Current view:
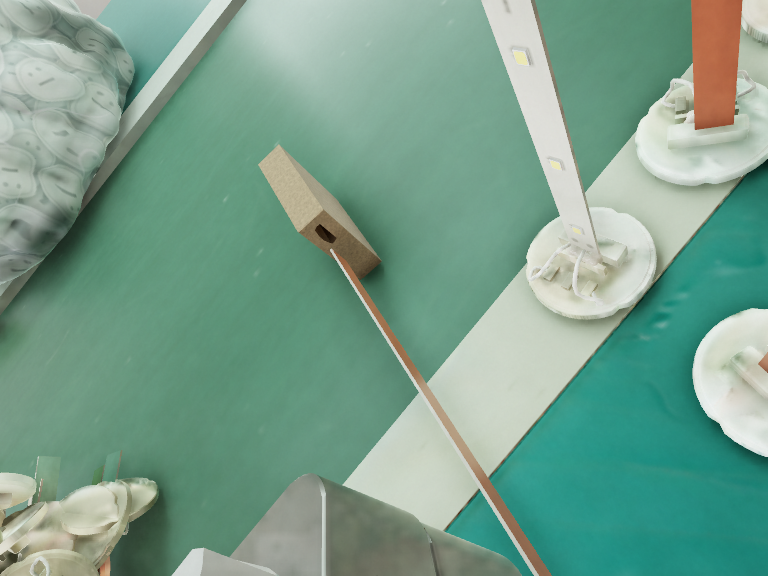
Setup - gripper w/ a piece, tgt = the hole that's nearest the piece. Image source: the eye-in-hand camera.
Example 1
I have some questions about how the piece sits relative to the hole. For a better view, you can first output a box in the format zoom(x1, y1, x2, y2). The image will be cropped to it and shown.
zoom(260, 190, 390, 320)
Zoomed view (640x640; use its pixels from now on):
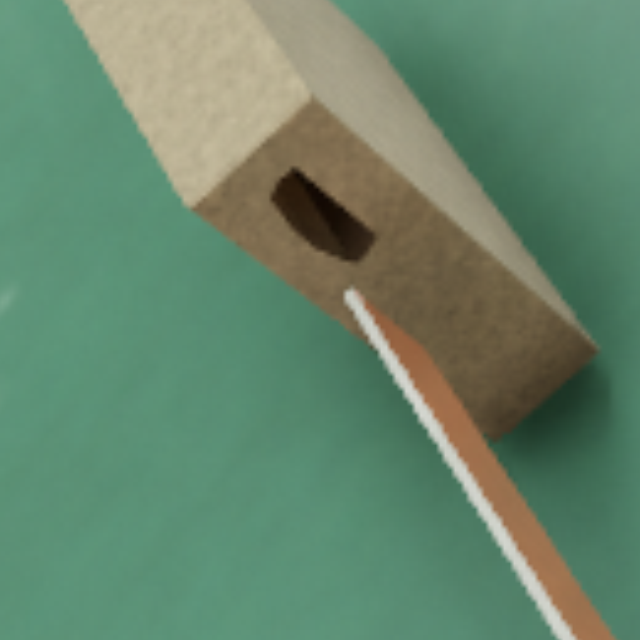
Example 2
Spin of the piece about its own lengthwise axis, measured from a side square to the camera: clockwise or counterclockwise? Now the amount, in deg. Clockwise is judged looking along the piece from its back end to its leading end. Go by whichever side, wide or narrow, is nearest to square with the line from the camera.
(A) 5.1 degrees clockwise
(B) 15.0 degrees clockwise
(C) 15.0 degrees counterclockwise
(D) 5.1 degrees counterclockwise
C
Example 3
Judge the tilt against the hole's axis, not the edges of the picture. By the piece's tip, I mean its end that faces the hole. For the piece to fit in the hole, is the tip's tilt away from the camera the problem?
Yes
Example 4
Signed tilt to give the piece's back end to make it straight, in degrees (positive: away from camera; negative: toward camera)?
+4.7°
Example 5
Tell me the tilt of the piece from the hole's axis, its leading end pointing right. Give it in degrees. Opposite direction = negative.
1.3
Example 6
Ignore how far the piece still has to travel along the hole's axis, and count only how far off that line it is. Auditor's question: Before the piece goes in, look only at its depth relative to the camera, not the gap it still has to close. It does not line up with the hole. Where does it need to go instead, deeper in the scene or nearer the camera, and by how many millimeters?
Nearer the camera, 3 mm
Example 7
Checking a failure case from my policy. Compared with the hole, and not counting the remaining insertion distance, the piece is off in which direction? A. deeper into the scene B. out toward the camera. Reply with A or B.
A
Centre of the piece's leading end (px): (384, 321)
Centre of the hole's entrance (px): (321, 221)
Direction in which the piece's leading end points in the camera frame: [-0.41, -0.62, 0.67]
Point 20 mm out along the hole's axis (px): (418, 372)
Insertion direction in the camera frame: [-0.46, -0.65, 0.60]
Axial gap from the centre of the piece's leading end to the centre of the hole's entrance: 11 mm
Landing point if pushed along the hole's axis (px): (334, 245)
